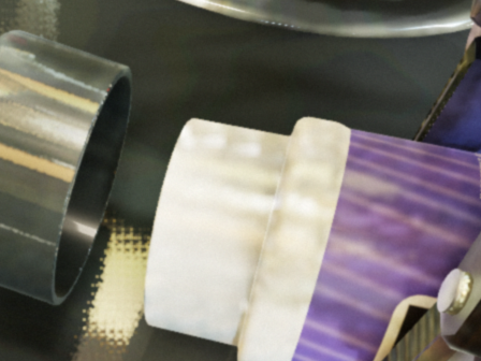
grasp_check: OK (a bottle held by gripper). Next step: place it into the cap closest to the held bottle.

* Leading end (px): (171, 225)
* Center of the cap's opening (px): (93, 192)
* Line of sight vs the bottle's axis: 81.0°
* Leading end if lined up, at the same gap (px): (172, 220)
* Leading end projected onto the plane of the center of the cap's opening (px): (93, 198)

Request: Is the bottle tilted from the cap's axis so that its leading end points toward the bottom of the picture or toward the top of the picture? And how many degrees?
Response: Down, 6.8°

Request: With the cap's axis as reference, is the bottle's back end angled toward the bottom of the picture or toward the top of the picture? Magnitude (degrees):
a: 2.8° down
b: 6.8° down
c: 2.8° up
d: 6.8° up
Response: d

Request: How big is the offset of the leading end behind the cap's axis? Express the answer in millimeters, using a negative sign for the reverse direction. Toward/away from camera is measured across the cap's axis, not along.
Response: 1.5

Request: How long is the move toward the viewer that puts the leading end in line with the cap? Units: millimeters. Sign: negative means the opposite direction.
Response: 1.5

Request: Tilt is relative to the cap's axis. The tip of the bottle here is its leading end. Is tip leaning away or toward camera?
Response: away
